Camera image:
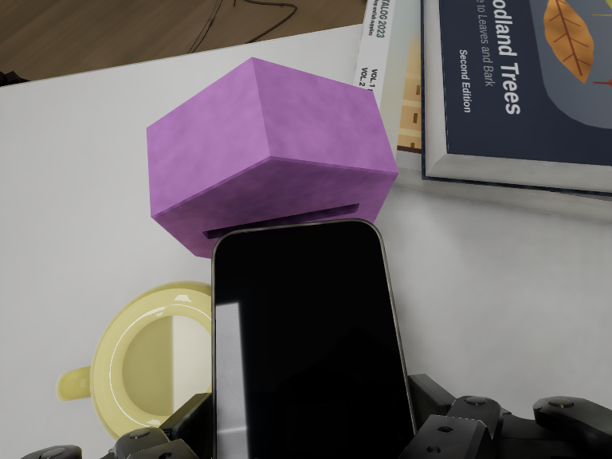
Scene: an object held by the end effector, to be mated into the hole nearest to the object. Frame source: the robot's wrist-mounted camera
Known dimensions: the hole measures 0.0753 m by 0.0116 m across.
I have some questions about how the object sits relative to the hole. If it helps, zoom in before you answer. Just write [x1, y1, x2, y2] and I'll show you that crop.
[120, 60, 490, 430]
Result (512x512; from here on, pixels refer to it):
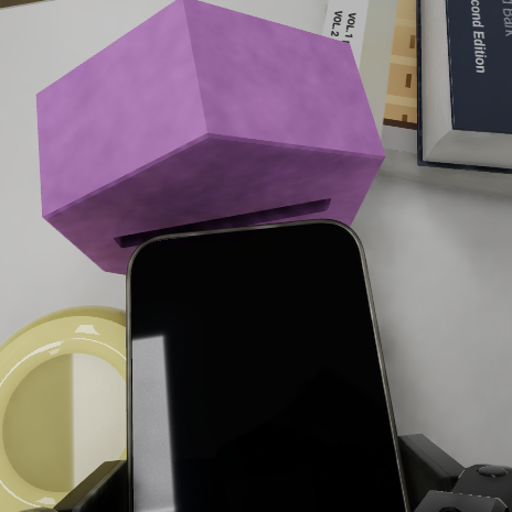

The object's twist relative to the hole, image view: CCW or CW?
CCW

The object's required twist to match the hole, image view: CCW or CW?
CW

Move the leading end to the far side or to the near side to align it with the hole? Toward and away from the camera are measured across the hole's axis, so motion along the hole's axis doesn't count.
far side

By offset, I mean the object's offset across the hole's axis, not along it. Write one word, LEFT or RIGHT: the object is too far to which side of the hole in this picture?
RIGHT

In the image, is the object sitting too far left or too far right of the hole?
Right
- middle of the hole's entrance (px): (224, 223)
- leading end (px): (242, 230)
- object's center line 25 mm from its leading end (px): (249, 307)
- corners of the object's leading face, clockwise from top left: (145, 235), (337, 215), (334, 226), (152, 244)
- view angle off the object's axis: 70°
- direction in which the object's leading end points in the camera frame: [-0.10, -0.94, 0.34]
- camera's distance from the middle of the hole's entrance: 17.2 cm
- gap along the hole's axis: 8.4 mm
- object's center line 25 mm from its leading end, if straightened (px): (257, 306)
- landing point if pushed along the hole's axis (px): (237, 206)
